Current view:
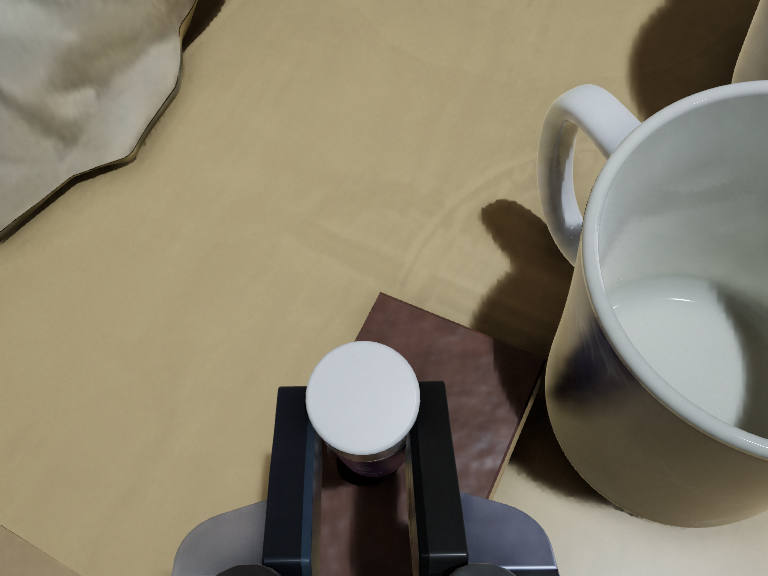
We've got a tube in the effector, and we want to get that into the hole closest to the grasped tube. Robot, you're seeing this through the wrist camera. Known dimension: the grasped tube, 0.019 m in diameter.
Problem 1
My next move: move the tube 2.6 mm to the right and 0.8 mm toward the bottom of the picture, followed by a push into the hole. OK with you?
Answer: No. That move goes the wrong way. Swing the tube's top 5° to the left and 8° toward the top of the picture, pivoting on its bottom. Shift the tube 2.6 mm to the left and 0.8 mm toward the bottom of the picture. Then slide it straight in.
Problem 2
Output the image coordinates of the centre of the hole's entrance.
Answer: [366, 446]
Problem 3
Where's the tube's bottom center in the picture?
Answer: [374, 437]
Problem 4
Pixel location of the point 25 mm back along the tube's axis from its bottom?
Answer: [371, 426]
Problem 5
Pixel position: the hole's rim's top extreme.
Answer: [366, 407]
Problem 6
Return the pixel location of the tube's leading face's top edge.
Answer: [374, 399]
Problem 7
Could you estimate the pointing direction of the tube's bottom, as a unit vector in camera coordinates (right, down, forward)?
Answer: [0.02, 0.29, 0.96]
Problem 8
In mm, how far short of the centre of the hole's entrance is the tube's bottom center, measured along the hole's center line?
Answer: Hard to tell when looking along the axis: roughly 0 to 16 mm. A look from the side would settle it.
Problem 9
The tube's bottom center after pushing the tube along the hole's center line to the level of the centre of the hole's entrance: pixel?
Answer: [376, 442]
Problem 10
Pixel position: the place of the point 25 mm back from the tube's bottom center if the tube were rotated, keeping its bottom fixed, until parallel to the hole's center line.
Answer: [361, 411]
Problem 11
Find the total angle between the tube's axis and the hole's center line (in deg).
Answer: 9
